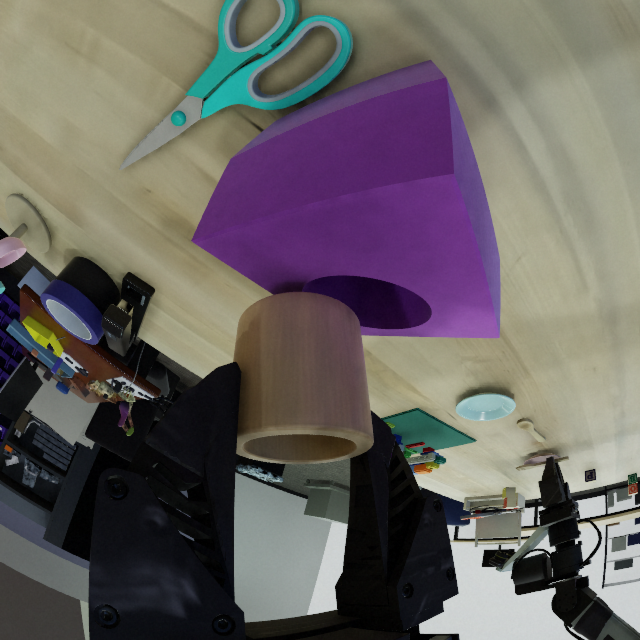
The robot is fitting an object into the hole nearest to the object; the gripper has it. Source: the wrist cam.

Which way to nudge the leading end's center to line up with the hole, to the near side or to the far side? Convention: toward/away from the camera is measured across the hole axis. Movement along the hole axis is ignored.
Near side
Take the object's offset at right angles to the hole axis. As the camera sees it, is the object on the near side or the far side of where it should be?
the far side
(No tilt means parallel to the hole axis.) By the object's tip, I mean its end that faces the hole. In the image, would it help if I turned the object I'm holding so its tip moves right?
Yes
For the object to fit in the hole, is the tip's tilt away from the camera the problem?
Yes
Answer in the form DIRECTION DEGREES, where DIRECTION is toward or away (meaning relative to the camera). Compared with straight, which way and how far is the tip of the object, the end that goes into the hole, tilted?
away 20.3
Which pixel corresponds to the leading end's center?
(298, 331)
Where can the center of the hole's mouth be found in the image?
(366, 306)
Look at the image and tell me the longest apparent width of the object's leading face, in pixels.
122
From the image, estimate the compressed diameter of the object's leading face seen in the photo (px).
71
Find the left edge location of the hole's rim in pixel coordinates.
(301, 292)
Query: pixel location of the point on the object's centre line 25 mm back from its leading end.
(299, 378)
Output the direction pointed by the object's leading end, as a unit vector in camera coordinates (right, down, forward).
[-0.04, -0.80, 0.60]
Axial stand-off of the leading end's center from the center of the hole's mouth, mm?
15.7 mm
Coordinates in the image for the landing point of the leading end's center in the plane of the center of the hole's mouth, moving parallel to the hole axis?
(306, 301)
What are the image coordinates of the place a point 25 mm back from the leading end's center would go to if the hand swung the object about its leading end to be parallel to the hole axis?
(286, 382)
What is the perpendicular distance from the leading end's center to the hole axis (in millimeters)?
30.1
